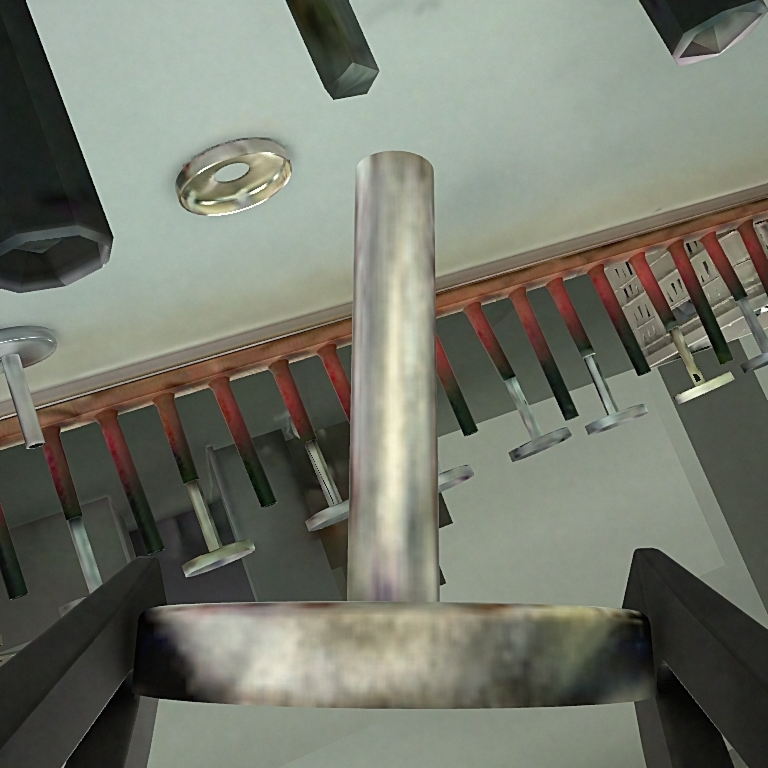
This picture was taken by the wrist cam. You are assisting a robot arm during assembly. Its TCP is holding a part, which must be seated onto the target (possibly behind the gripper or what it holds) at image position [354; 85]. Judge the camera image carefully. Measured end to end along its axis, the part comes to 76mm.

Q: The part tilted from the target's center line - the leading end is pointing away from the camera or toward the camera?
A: Away

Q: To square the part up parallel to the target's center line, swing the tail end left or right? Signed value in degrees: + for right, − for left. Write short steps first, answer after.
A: Leading end at [394, 173]
50 mm back along its center line: [393, 488]
If it were straight, that would be at [515, 471]
The difference has a component of 115.5 px left
At about 7.0 px/mm, that's 115.5 / 7.0 = 16.5 mm
Its tail end leans asin(16.5 / 50) = 19° that way, so its leading end points right
Answer: 19

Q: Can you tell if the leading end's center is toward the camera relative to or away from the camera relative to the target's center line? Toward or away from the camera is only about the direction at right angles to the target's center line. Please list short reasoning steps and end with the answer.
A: Leading end at [394, 173], target at [354, 85]
Gap along the axis ≈ 12.7 mm
Pushed straight on, it lands at [366, 103]
Its miss has a component of 21.3 px away from the camera
Scale that way ≈ 3.24 px/mm
Offset = 21.3 / 3.24 = 6.6 mm
Answer: Away
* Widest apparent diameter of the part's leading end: 78 px
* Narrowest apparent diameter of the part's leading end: 43 px
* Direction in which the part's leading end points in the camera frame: [0.01, -0.95, 0.30]
